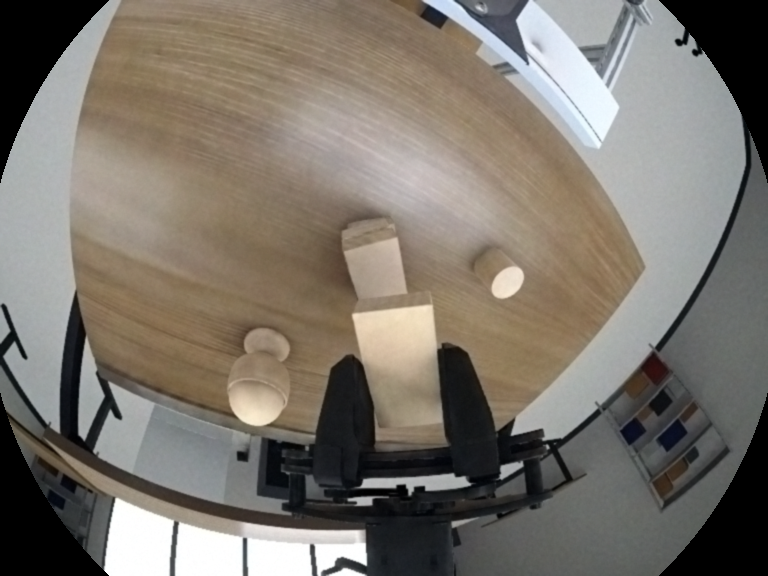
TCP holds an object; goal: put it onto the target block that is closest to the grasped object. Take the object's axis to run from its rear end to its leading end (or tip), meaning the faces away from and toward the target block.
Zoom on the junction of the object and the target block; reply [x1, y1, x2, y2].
[260, 180, 530, 450]
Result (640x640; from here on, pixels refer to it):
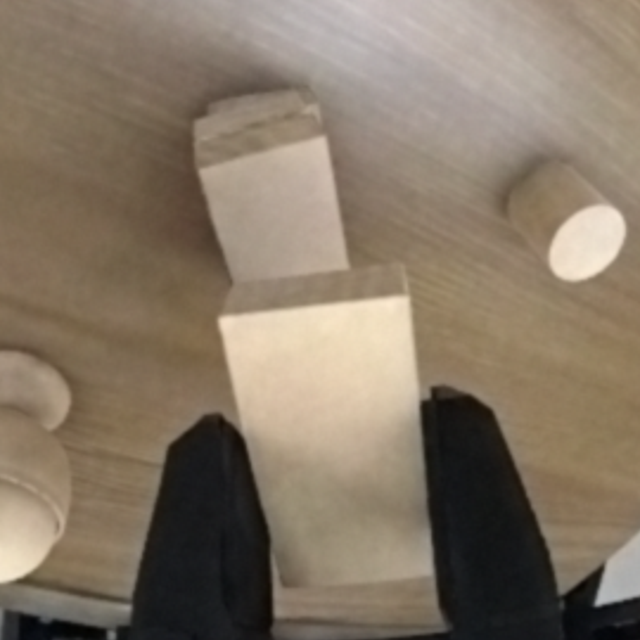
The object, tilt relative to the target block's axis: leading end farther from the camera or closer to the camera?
Farther
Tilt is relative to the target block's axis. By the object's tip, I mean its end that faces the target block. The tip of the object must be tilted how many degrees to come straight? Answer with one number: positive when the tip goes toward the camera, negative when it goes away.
+18°
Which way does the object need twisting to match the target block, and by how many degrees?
Counterclockwise, 2°
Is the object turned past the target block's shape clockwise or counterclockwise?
clockwise
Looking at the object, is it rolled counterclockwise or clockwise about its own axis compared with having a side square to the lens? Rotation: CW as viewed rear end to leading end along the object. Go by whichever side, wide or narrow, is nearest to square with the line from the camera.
Counterclockwise
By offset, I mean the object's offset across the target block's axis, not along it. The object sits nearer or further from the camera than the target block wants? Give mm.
Further, 5 mm.
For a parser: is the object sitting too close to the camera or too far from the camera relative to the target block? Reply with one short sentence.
It is too far from the camera.
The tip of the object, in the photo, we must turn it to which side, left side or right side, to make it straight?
left
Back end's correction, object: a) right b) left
a
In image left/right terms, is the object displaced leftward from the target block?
No
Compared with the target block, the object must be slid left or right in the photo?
Left
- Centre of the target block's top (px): (287,261)
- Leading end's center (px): (339,420)
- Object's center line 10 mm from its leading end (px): (338,450)
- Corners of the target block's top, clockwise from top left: (195,168), (327,136), (361,336), (253,363)
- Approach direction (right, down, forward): [-0.16, -0.53, 0.83]
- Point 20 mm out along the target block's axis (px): (301,310)
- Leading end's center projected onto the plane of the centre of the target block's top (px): (296,275)
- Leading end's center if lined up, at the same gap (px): (328,404)
